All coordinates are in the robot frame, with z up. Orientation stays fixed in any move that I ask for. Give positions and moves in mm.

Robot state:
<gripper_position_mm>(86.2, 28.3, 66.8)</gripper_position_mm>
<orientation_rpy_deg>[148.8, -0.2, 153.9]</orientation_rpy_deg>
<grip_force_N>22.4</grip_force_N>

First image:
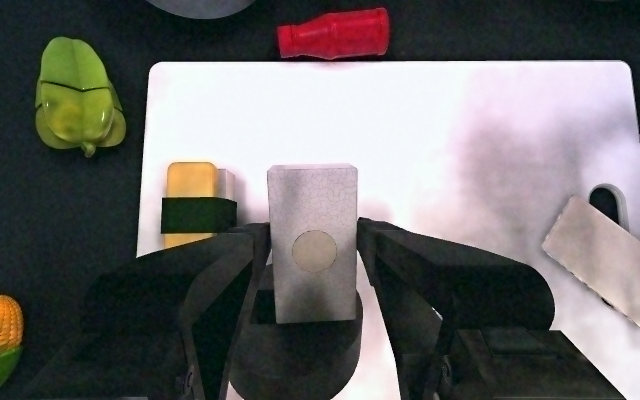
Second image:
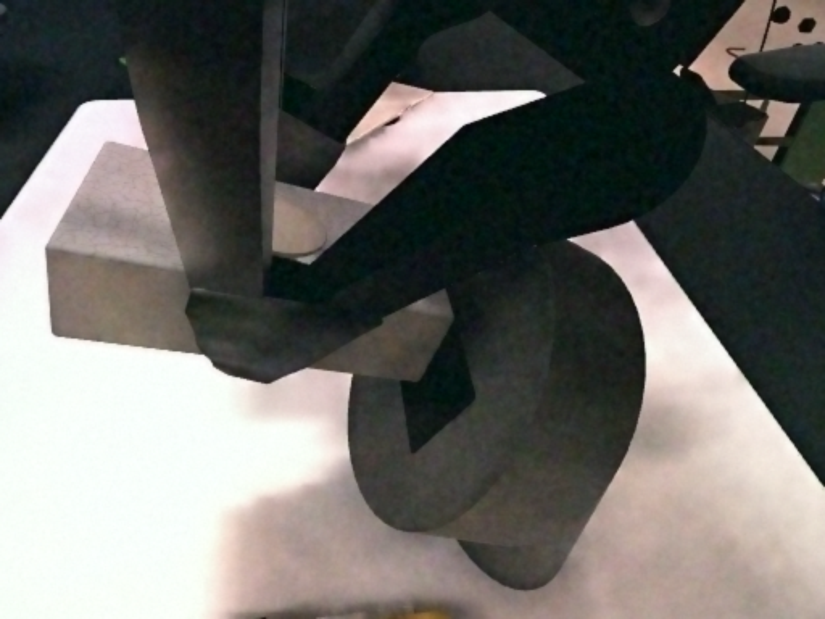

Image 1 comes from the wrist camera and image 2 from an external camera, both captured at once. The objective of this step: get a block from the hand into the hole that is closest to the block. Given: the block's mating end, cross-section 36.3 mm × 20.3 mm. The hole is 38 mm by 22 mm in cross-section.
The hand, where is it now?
(86.2, 28.3, 66.8)
